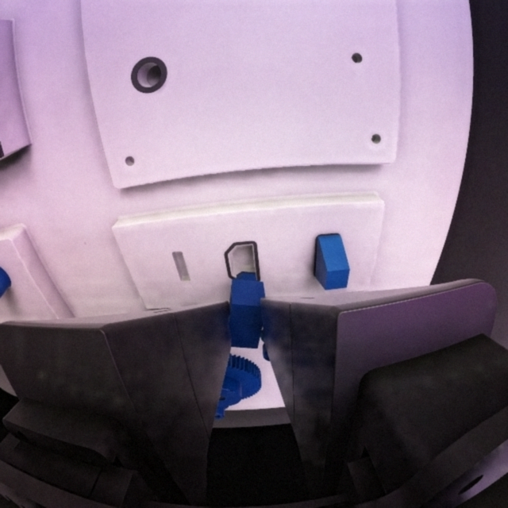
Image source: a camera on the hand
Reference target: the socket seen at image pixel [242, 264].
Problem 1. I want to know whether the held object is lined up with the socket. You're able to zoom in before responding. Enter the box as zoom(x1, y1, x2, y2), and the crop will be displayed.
zoom(150, 220, 290, 360)
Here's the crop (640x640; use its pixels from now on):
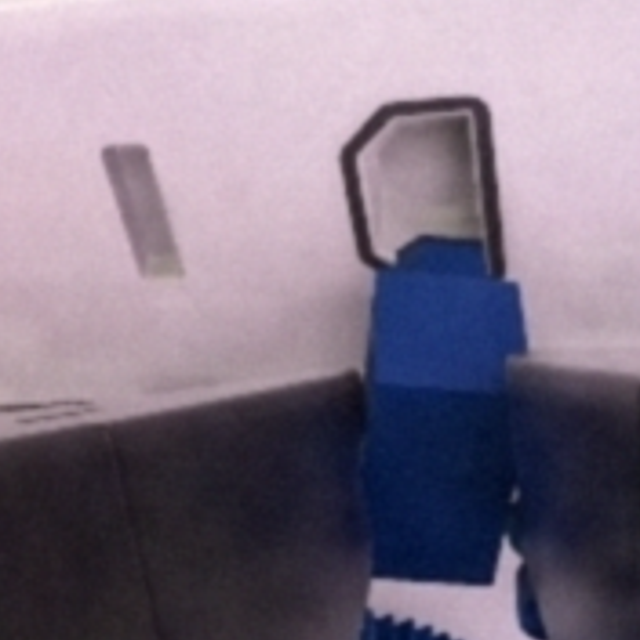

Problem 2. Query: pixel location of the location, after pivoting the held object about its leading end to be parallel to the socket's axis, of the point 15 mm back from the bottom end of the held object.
(431,423)

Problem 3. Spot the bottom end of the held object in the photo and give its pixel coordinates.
(430,309)

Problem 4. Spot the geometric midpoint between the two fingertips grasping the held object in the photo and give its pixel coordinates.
(452,402)

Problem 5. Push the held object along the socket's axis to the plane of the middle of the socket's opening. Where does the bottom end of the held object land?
(430,280)

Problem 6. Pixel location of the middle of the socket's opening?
(423,201)

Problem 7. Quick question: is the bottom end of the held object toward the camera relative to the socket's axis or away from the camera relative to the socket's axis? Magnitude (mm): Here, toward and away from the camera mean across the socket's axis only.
9.9 mm away

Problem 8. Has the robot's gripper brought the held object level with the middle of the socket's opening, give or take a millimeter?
no

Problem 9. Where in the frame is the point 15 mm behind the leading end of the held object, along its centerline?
(433,406)

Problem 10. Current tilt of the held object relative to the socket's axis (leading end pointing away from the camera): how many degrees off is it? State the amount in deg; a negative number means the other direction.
8

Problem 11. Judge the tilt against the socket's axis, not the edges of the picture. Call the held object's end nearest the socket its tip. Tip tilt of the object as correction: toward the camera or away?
As correction, the tip should be tilted 8° toward the camera.

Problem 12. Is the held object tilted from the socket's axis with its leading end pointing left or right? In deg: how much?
1° left
